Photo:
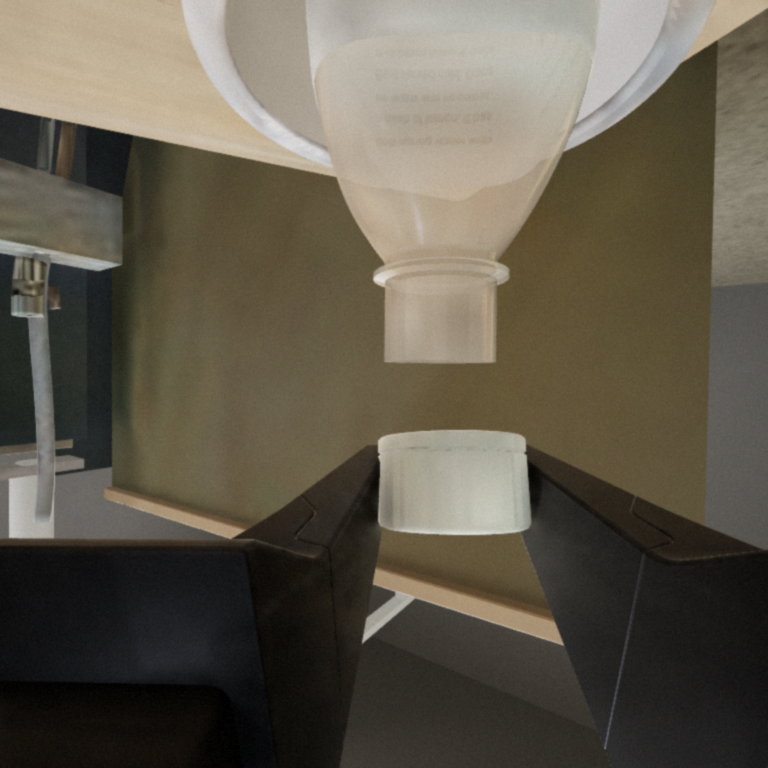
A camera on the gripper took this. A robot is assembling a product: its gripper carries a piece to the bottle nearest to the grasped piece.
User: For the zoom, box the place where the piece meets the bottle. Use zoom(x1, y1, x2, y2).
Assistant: zoom(320, 290, 610, 580)
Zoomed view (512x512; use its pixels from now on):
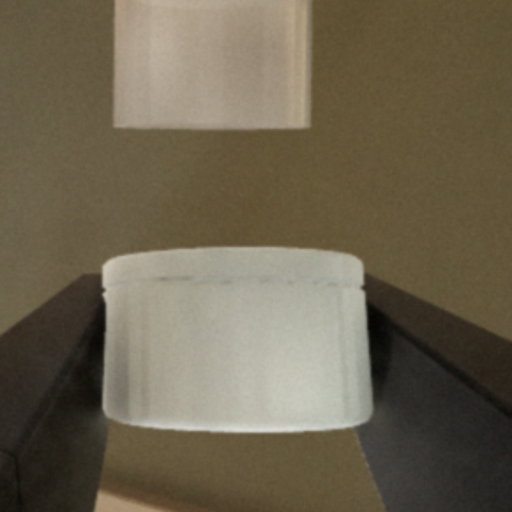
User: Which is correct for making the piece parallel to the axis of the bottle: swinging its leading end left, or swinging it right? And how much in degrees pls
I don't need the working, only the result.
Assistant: right, 2°
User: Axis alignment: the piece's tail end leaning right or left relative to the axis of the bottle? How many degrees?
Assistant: right, 2°
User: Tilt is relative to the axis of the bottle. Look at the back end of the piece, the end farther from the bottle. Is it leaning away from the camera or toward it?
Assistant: Toward it
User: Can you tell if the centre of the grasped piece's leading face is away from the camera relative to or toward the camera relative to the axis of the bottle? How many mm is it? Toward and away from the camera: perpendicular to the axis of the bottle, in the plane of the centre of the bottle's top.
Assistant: Unclear from this view: probably between 21.0 mm toward and 6.0 mm away. I'd look again from closer, or from another side.
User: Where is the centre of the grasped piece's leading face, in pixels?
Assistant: (229, 263)
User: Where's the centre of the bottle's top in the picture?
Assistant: (210, 127)
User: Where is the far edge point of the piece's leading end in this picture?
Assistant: (228, 274)
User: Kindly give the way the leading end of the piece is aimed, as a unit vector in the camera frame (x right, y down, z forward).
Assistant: [0.00, -0.97, 0.23]
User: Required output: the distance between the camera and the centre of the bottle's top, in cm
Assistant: 9.9 cm
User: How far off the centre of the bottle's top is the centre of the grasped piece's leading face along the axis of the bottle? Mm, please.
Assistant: 17.3 mm
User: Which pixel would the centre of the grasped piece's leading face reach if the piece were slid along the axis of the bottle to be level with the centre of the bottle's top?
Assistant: (231, 127)
